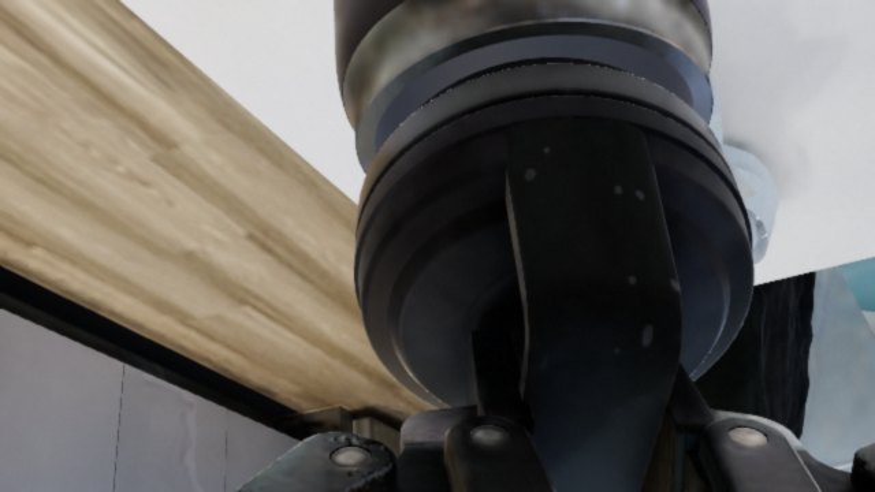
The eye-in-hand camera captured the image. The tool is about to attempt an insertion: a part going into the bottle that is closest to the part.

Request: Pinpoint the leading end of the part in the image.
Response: (539, 199)
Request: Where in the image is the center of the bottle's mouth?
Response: (532, 140)
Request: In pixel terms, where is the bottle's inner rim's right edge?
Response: (695, 115)
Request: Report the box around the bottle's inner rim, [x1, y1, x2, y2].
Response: [373, 34, 694, 218]
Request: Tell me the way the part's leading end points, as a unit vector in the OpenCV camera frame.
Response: [-0.02, -0.67, 0.74]
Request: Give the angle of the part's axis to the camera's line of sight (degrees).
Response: 40°
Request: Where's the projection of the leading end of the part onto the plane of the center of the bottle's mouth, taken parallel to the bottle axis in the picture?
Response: (530, 141)
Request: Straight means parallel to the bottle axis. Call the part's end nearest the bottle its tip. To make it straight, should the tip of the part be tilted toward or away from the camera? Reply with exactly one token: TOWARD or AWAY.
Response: TOWARD
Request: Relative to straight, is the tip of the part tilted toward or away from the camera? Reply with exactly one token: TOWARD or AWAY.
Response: AWAY
